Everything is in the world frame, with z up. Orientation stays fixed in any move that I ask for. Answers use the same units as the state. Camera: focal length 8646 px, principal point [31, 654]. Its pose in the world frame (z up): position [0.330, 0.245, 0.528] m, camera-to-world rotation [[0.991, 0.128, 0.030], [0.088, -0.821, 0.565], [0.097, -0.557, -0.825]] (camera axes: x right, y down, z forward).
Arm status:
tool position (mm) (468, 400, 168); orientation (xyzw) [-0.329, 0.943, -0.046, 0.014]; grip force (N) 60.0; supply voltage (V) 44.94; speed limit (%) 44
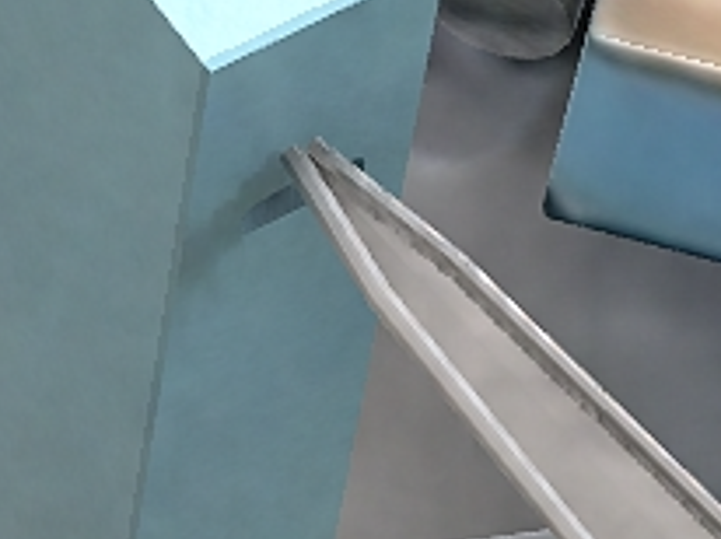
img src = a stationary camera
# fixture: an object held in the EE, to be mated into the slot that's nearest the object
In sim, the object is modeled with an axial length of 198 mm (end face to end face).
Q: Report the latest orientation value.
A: [-0.329, 0.943, -0.046, 0.014]
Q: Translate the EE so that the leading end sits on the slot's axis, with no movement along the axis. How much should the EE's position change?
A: (1, 1, -5)
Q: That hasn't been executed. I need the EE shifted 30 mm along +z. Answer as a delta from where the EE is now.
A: (0, 0, 30)
